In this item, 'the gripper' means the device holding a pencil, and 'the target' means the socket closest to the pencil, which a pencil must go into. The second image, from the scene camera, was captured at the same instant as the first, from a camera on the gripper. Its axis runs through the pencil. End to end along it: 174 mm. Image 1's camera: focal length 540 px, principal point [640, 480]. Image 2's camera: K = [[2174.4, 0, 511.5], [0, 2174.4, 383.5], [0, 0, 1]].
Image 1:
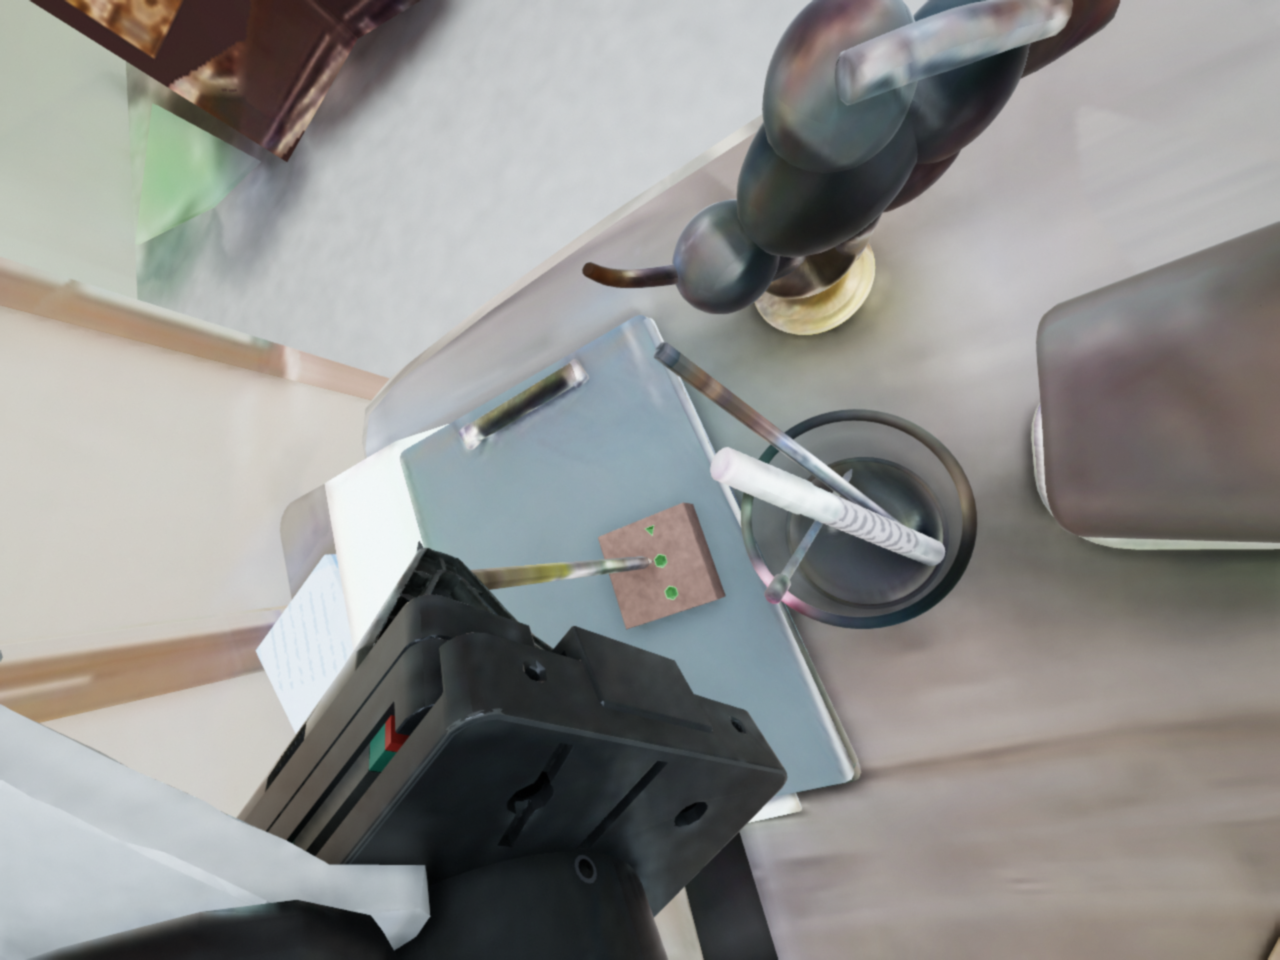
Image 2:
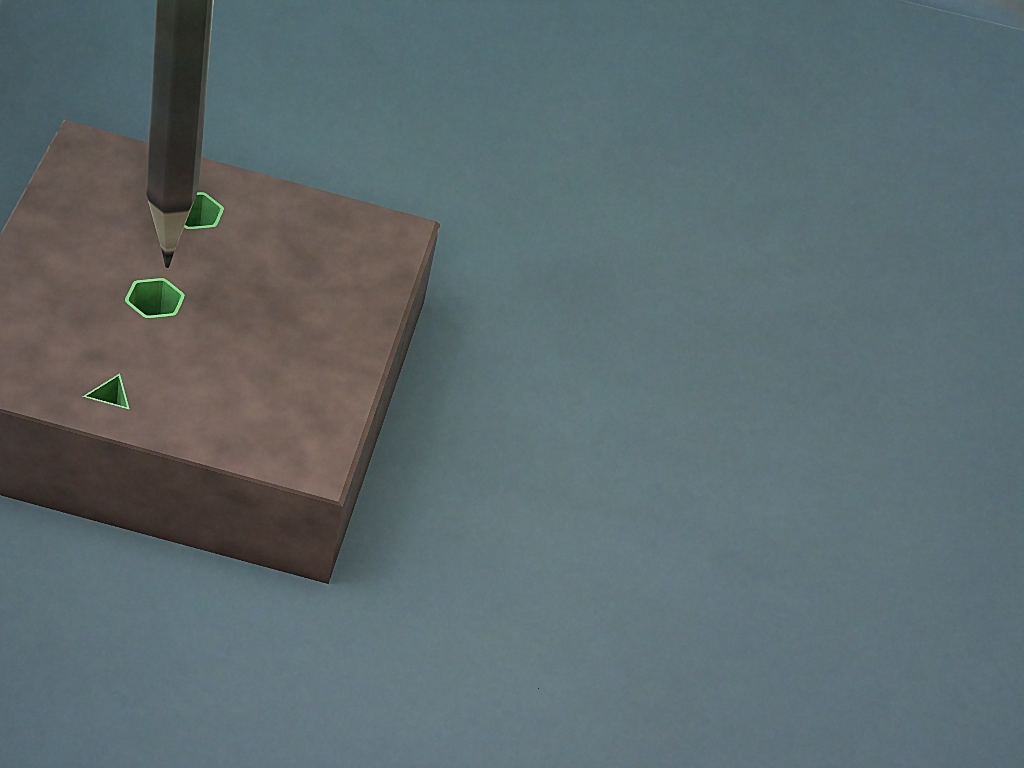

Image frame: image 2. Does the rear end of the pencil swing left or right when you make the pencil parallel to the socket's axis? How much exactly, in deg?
0°

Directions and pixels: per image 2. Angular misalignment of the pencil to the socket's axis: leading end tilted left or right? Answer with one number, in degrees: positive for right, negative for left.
0

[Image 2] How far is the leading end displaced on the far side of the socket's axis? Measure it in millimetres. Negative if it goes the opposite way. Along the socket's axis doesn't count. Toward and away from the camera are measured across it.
-1.1

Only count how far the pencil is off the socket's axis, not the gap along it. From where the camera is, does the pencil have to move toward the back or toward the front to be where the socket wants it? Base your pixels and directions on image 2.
back

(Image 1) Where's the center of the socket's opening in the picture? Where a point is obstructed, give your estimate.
[660, 560]

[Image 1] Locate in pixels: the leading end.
[653, 561]

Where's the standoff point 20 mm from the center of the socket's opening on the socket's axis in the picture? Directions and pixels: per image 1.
[647, 562]

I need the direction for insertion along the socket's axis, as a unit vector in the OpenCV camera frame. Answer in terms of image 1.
[0.40, 0.09, 0.91]

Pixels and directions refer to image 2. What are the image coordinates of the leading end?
[167, 266]

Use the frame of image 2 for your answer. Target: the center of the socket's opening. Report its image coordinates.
[154, 297]

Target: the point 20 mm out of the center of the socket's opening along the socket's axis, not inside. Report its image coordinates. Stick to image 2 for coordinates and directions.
[162, 198]

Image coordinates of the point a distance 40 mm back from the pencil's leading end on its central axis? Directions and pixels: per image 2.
[181, 51]

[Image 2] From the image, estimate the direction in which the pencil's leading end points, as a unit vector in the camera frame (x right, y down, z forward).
[-0.16, 0.66, 0.73]

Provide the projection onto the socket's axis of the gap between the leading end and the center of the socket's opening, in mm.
7.8 mm

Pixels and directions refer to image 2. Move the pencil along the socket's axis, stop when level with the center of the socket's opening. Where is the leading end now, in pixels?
[164, 303]

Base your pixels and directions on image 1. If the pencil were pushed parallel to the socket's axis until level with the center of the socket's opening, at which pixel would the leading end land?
[657, 560]

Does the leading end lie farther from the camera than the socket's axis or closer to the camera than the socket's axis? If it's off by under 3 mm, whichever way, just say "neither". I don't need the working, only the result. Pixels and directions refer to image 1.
neither
